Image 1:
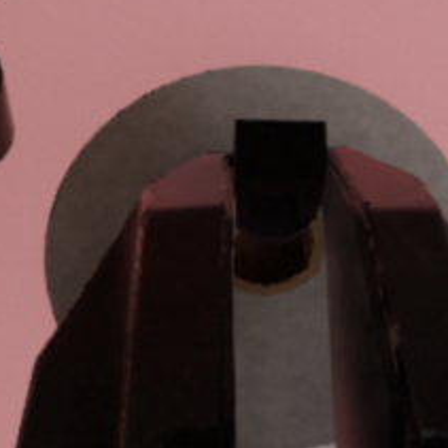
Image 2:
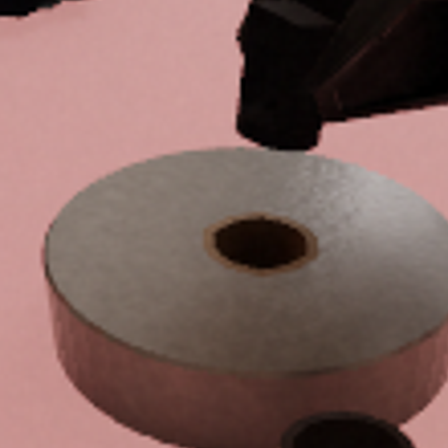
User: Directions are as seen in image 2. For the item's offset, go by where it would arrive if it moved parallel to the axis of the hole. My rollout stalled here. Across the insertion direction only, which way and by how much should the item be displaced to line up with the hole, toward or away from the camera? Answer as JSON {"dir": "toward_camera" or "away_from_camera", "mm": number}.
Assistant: {"dir": "toward_camera", "mm": 1.5}
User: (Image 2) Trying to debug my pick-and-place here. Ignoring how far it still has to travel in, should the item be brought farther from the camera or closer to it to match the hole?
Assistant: Closer
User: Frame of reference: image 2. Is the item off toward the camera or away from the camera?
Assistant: away from the camera
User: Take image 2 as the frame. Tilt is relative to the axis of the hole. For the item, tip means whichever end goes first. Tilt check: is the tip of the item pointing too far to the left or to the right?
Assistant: left
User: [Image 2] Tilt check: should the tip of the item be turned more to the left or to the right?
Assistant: right
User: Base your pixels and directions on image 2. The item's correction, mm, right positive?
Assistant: -1.7 mm
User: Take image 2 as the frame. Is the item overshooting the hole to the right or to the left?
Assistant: right
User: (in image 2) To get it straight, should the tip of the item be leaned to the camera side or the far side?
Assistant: Lean it 6° to the far side.
